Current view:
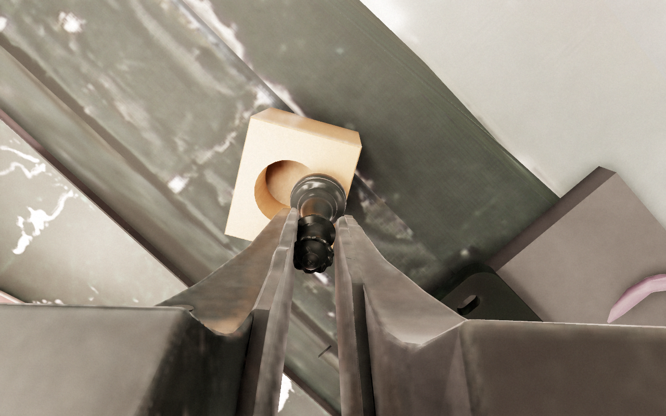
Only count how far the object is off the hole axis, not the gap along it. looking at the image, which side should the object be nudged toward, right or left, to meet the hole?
left
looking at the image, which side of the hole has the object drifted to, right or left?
right
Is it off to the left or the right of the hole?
right
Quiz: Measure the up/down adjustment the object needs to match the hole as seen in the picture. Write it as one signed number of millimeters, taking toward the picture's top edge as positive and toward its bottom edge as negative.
+1 mm
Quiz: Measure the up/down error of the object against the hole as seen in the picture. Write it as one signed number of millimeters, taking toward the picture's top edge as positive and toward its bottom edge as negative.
-1 mm
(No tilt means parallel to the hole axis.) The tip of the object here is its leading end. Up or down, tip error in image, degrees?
Up 12°
